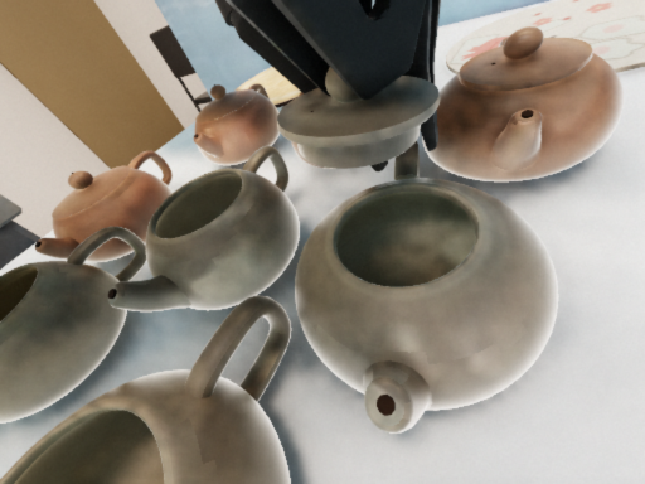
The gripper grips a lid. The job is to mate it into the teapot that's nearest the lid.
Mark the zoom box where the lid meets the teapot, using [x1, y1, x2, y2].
[280, 0, 640, 360]
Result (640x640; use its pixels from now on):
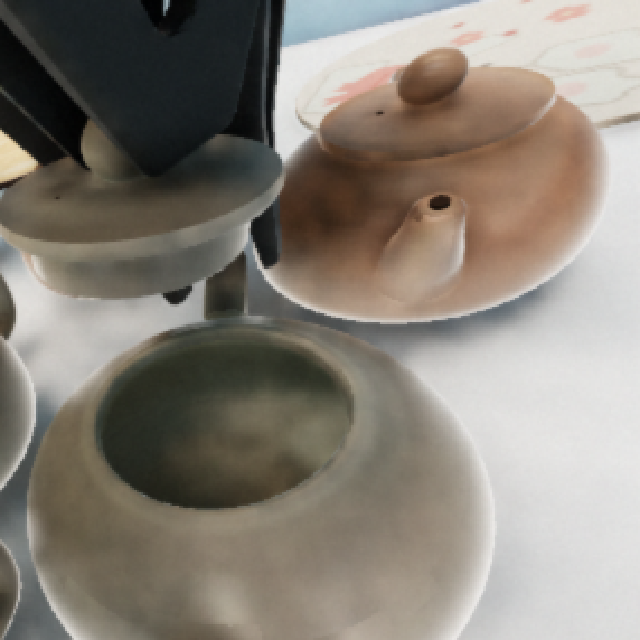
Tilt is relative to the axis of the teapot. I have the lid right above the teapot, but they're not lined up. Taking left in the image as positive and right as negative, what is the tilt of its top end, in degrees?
-7.1°
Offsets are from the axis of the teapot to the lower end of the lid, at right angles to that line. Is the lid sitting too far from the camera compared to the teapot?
Yes
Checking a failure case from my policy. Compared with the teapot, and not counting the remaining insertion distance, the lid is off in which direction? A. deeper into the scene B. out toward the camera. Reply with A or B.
A
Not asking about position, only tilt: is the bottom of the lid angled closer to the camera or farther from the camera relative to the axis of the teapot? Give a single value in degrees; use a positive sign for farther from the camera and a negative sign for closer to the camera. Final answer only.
-2.6
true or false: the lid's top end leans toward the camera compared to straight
false
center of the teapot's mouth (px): (211, 405)
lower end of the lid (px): (136, 244)
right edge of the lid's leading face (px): (246, 227)
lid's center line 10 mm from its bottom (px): (131, 182)
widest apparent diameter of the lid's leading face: 216 px
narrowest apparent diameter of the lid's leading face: 94 px
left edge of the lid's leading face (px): (35, 260)
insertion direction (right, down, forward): [0.30, 0.64, 0.70]
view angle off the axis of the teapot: 43.4°
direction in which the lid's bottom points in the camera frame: [0.18, 0.69, 0.70]
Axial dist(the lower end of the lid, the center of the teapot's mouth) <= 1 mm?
no
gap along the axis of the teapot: 19.7 mm
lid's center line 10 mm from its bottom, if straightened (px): (123, 185)
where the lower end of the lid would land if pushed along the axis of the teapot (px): (156, 334)
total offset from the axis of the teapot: 23.2 mm
